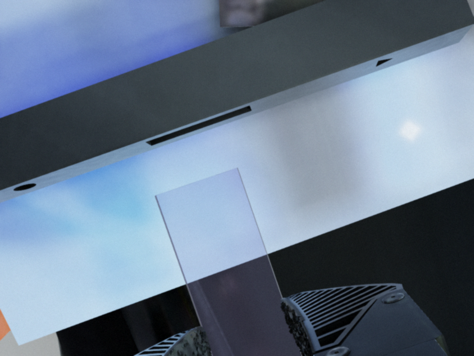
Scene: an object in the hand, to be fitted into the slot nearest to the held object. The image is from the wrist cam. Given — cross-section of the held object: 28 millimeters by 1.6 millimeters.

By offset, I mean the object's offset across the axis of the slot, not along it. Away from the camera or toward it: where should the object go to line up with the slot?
Toward it
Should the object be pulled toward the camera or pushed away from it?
pulled
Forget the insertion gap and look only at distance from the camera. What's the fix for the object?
Move it toward the camera.
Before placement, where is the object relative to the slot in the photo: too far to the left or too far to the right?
It's too far to the left.
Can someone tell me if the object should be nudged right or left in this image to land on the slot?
It should be nudged right.
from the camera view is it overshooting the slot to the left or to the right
to the left
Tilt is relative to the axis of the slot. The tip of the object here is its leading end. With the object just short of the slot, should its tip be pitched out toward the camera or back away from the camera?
Back away from the camera
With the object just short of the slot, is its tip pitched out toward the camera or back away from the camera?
Out toward the camera
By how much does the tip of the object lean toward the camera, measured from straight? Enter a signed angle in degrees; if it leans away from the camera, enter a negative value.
11°
